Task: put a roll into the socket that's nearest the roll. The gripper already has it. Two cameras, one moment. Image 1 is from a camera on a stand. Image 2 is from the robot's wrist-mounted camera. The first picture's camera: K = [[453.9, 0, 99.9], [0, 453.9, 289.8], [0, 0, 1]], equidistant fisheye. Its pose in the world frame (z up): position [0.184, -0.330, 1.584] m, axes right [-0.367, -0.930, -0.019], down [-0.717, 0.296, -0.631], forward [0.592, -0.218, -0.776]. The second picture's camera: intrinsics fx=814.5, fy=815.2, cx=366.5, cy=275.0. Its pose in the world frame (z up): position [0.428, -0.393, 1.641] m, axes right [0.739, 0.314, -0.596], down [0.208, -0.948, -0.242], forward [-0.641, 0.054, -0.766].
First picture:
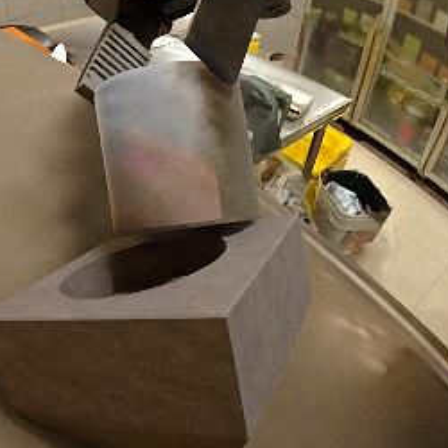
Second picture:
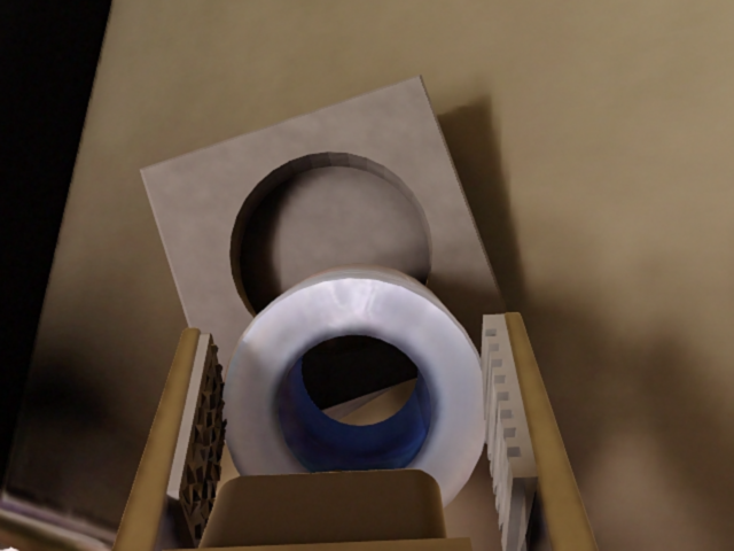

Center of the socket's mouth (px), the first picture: (141, 263)
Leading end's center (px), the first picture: (186, 218)
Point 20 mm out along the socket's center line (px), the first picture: (125, 204)
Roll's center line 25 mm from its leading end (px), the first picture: (177, 153)
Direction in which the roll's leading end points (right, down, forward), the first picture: [0.15, 0.97, 0.18]
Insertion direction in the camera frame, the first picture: [0.29, 0.92, 0.28]
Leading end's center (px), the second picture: (359, 367)
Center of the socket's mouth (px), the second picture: (330, 250)
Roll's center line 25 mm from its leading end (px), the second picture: (357, 385)
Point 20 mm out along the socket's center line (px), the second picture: (325, 238)
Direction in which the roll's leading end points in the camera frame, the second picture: [0.01, -0.05, 1.00]
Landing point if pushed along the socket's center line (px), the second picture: (360, 368)
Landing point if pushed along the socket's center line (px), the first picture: (189, 231)
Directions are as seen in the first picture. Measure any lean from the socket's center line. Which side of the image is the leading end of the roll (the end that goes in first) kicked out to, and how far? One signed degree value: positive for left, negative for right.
7°
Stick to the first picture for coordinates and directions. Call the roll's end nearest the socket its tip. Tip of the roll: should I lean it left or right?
Right.
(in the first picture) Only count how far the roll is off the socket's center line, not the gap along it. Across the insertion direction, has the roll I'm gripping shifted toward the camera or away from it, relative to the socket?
It has shifted away from the camera.
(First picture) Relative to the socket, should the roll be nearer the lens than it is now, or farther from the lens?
Nearer
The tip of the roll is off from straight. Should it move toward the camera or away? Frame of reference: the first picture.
away
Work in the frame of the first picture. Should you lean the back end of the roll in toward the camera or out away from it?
toward
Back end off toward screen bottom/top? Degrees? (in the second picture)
Toward screen bottom, 10°
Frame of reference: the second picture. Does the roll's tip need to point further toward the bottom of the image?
Yes
